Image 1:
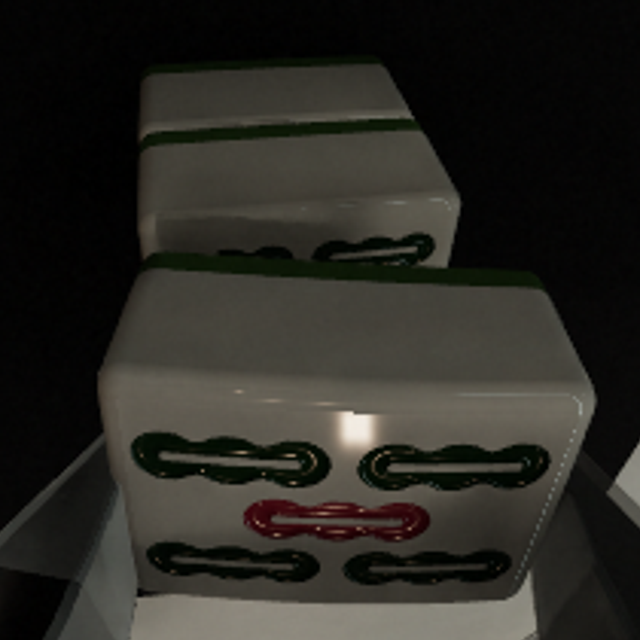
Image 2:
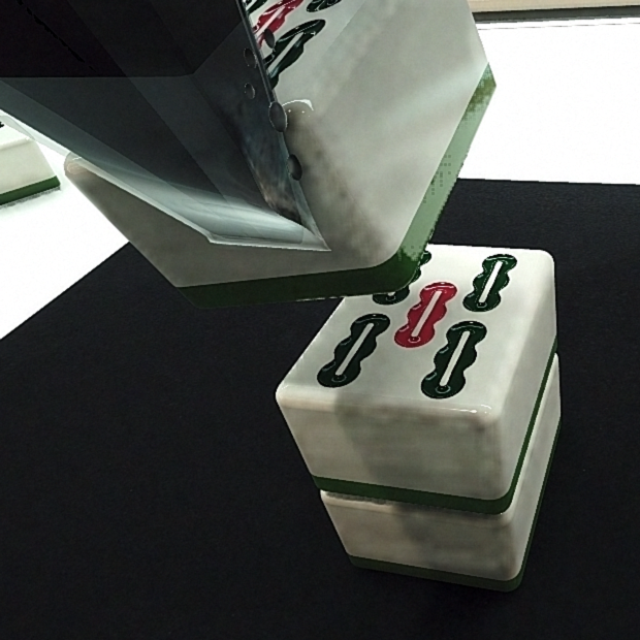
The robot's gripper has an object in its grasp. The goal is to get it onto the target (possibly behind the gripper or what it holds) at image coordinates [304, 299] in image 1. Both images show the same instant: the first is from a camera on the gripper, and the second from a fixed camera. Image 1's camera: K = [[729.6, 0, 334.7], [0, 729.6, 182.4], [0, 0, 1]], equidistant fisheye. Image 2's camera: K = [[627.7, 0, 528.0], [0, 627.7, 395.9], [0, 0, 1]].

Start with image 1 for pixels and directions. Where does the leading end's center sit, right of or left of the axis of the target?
right
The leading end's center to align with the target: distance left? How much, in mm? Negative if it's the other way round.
1.2
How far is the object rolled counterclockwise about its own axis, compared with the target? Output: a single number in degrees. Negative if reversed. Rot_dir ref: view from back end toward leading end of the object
-1
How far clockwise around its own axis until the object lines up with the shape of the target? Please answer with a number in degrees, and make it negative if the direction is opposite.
-1
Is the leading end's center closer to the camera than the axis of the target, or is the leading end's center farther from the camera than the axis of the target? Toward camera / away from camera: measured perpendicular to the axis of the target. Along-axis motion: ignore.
closer
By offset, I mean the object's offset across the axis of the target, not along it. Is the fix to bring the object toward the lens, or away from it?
Away from the lens, 6.4 mm.
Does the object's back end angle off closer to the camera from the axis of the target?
yes
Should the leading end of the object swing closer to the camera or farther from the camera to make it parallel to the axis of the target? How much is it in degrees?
closer, 14 degrees
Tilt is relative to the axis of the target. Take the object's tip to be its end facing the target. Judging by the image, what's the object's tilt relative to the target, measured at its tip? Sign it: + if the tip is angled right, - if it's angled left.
8°
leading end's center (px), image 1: (334, 378)
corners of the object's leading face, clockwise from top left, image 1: (140, 244), (545, 266), (488, 474), (158, 461)
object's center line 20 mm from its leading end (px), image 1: (339, 507)
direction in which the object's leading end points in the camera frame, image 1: [-0.02, -0.41, 0.91]
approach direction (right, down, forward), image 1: [-0.21, -0.59, 0.78]
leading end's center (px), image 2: (357, 191)
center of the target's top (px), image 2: (427, 310)
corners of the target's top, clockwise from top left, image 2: (386, 236), (556, 247), (487, 418), (264, 390)
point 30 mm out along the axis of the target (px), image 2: (385, 114)
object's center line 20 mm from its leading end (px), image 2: (269, 46)
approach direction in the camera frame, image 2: [0.06, 0.73, 0.68]
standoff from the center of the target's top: 19.7 mm
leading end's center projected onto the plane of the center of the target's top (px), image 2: (388, 308)
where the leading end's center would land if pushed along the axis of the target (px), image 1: (305, 266)
